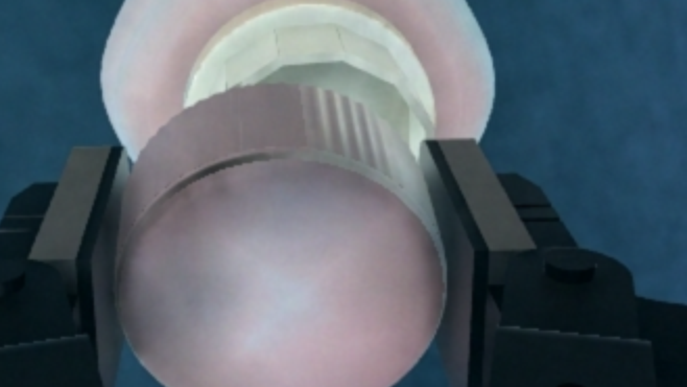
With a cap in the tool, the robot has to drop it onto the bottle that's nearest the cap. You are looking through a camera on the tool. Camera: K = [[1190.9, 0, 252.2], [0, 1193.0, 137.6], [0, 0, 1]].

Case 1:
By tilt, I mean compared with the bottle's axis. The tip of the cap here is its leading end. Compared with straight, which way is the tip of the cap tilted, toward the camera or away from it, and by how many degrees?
Toward the camera, 7°
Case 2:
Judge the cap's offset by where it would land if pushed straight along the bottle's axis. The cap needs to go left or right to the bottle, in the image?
Right
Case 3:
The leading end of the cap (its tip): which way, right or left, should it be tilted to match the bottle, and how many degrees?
Left, 2°
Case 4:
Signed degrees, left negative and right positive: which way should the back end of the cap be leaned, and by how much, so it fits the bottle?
+2°
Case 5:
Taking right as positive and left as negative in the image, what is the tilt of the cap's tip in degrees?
2°
